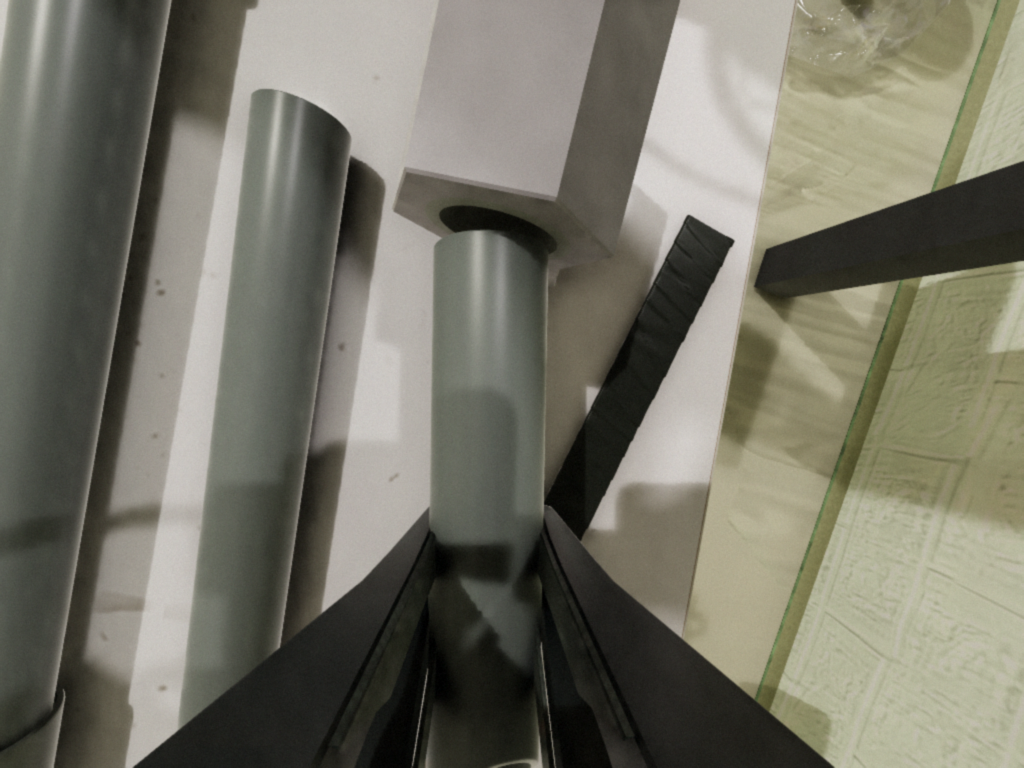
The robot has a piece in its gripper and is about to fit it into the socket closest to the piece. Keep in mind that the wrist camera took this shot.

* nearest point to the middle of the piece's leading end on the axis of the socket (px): (494,253)
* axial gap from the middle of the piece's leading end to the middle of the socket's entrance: 4.5 mm

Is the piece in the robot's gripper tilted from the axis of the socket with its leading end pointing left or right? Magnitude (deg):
12 degrees left

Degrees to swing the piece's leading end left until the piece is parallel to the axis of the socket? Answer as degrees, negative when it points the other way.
-12
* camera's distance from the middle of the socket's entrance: 9.0 cm
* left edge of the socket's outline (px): (439,216)
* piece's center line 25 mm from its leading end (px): (489,360)
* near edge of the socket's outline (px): (504,212)
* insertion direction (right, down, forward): [0.24, -0.97, -0.09]
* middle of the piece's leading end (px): (491,252)
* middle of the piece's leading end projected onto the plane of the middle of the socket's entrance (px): (495,233)

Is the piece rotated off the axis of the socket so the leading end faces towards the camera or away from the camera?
away

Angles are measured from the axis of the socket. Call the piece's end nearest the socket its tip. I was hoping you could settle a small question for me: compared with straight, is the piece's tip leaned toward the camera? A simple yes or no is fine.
No
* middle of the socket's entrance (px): (498,233)
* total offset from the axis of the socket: 0.7 mm
